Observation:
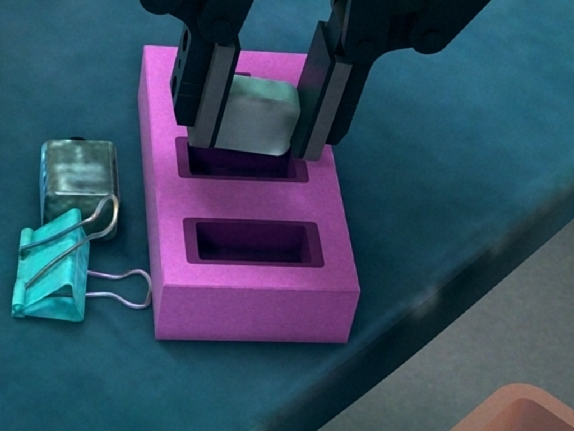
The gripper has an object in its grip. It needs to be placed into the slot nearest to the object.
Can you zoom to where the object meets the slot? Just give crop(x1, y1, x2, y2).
crop(130, 10, 350, 230)
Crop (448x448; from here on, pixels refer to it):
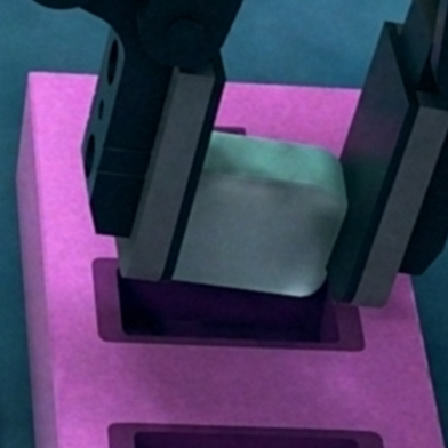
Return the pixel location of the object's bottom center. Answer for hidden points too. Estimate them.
[230, 266]
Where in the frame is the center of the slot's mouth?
[227, 304]
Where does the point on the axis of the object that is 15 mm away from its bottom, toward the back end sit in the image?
[253, 190]
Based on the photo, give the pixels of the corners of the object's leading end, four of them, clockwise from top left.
[144, 234], [310, 257], [316, 298], [148, 276]
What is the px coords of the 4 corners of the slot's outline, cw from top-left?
[115, 265], [329, 274], [341, 343], [122, 334]
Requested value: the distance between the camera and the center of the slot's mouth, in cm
49.5 cm
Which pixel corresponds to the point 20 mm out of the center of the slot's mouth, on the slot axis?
[246, 201]
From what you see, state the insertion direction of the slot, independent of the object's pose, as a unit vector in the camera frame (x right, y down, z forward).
[-0.15, 0.73, 0.67]
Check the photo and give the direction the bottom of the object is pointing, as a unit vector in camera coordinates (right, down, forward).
[-0.25, 0.72, 0.65]
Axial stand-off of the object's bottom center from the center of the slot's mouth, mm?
3.6 mm
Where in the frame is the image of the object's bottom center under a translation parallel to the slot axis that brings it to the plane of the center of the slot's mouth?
[227, 284]
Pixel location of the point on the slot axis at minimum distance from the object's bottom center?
[231, 285]
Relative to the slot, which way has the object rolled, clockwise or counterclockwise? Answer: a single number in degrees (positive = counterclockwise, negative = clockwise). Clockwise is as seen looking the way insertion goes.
-1
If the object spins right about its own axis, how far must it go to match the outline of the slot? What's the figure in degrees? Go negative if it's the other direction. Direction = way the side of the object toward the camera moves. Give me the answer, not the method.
1
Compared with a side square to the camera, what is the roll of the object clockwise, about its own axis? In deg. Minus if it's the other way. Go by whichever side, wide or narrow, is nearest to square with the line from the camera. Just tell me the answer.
-15
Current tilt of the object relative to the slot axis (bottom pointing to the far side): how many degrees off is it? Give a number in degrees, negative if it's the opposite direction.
-1
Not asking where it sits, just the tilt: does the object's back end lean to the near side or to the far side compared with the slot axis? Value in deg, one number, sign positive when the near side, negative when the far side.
-1
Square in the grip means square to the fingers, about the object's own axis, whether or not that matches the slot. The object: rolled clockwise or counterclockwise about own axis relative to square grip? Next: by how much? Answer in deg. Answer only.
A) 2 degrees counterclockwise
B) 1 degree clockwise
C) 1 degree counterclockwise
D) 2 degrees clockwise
D
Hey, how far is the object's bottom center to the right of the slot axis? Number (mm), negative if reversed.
-0.6
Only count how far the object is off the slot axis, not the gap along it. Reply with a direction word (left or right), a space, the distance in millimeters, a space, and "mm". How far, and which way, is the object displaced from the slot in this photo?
left 0.6 mm
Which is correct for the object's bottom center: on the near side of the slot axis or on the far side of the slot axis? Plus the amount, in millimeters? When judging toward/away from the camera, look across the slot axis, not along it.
4.4 mm to the far side
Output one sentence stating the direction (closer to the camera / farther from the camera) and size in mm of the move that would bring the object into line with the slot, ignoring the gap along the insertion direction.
Move it 4.4 mm closer to the camera.
